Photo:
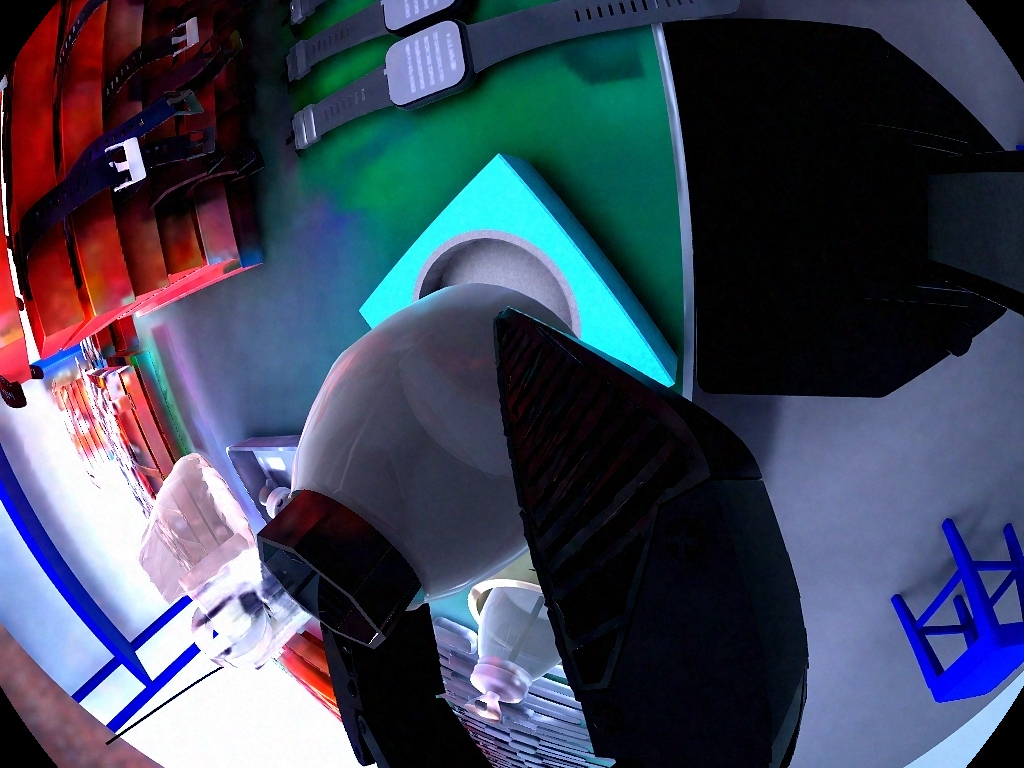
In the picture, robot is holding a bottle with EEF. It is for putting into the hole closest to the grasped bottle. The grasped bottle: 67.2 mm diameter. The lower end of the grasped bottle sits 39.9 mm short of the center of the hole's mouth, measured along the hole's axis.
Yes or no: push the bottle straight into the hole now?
No. Swing the bottle's tail end 3 deg left and 3 deg up in the image, pivoting on its leading end. Move the bottle 20.7 mm left and 6.6 mm up in the image. Then guide it straight in.
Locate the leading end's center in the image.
[491, 389]
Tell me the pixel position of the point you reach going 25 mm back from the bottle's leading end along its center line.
[453, 434]
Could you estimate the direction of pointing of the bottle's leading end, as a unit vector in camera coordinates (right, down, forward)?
[0.35, -0.45, 0.82]
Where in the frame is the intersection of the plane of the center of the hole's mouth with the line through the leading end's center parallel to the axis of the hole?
[537, 347]
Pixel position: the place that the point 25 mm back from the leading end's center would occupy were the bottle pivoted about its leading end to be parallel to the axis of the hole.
[448, 429]
